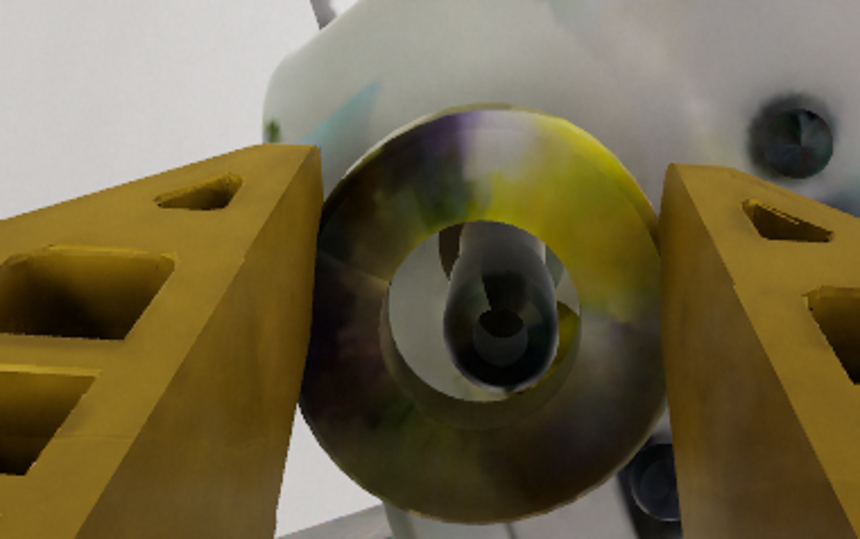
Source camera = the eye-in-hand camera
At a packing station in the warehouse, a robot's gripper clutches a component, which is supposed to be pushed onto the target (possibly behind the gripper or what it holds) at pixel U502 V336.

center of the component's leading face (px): (479, 299)
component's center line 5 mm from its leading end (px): (477, 321)
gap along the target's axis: 0.0023 m
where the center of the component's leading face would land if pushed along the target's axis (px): (479, 289)
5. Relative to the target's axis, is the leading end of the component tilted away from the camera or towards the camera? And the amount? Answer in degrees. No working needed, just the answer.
1° away
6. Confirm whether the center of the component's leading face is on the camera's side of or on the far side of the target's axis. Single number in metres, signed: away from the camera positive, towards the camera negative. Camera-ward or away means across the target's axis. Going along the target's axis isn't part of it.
-0.0043
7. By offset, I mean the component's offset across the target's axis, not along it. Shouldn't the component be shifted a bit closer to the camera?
No
